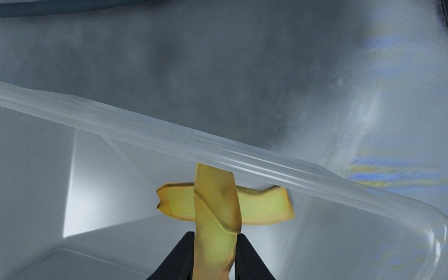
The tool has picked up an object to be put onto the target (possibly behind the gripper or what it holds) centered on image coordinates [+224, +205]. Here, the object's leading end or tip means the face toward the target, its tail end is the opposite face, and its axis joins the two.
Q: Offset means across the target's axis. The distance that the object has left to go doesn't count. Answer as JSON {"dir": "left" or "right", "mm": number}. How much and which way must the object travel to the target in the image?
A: {"dir": "right", "mm": 0.8}
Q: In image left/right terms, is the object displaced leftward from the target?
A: Yes
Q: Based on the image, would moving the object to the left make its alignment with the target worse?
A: Yes
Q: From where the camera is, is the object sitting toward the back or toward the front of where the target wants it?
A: front
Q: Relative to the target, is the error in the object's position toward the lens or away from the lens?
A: Toward the lens
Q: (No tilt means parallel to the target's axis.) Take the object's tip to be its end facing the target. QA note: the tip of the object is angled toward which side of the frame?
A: Left
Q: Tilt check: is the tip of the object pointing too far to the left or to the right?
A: left
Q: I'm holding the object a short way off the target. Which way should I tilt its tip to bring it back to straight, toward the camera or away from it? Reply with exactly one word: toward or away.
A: away
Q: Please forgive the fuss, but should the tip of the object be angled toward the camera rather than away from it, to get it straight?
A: No
